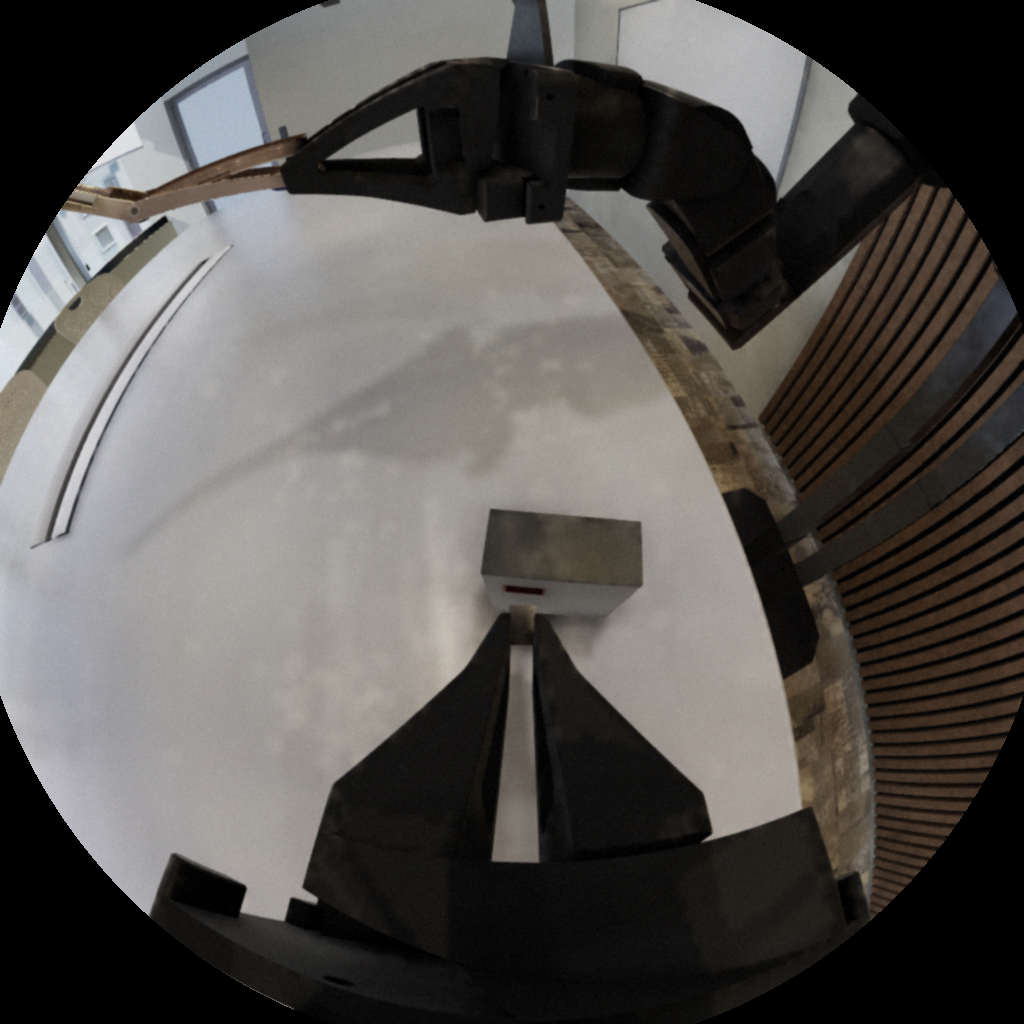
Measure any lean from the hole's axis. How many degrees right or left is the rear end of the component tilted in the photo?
5° right.
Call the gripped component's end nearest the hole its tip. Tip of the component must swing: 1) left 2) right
2
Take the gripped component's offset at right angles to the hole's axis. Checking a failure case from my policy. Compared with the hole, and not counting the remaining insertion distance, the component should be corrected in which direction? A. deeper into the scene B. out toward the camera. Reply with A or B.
A
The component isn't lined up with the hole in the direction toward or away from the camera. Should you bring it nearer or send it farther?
Farther
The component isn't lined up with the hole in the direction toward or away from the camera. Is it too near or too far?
Too near
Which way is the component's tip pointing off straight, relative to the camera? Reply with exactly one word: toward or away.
toward
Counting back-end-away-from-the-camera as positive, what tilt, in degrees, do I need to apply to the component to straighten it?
-16 degrees
